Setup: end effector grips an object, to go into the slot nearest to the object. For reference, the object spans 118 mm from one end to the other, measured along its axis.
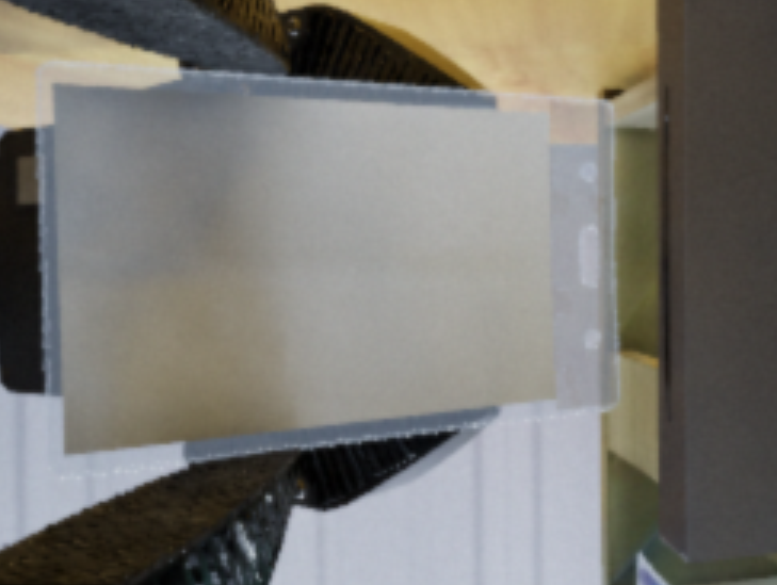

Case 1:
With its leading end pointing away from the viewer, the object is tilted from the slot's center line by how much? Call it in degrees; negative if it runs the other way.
12
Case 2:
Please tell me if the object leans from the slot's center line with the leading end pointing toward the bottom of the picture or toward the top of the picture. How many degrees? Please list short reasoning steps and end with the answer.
Leading end at [616, 254]
50 mm back along its center line: [415, 260]
If it were straight, that would be at [405, 255]
The difference has a component of 4.4 px toward the bottom of the picture
At about 4.53 px/mm, that's 4.4 / 4.53 = 1.0 mm
Its back end leans asin(1.0 / 50) = 1° that way, so its leading end points toward the top of the picture
So: 1° up
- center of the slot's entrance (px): [666, 253]
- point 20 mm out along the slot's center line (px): [595, 253]
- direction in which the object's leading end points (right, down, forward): [0.86, -0.03, 0.51]
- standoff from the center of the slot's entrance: 21.0 mm
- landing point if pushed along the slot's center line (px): [696, 254]
